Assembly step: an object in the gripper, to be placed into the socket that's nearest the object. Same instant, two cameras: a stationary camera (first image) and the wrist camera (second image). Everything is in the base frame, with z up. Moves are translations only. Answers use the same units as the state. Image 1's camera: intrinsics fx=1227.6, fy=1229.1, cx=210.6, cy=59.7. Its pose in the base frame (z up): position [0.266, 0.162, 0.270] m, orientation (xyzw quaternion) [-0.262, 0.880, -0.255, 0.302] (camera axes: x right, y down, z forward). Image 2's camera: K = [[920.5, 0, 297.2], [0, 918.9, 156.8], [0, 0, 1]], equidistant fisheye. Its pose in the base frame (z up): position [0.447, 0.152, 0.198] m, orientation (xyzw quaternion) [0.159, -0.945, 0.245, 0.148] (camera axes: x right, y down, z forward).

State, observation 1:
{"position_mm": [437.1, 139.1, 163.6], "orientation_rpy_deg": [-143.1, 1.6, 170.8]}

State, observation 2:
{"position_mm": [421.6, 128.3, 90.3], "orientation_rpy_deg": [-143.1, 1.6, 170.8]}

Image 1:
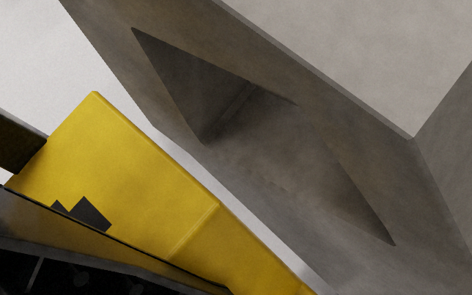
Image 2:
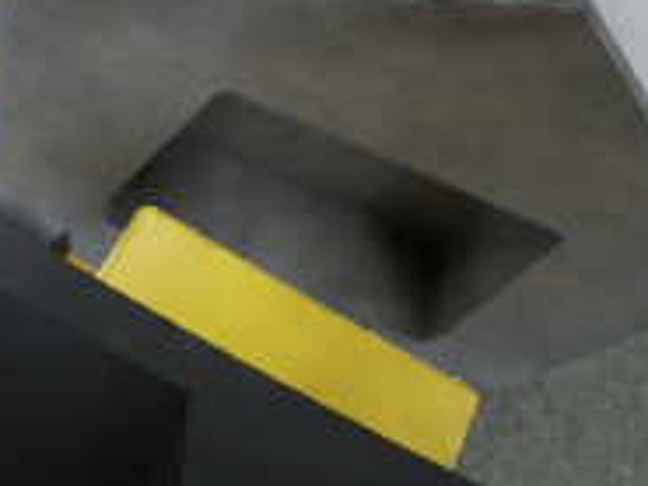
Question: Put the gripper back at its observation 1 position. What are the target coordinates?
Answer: [437.1, 139.1, 163.6]
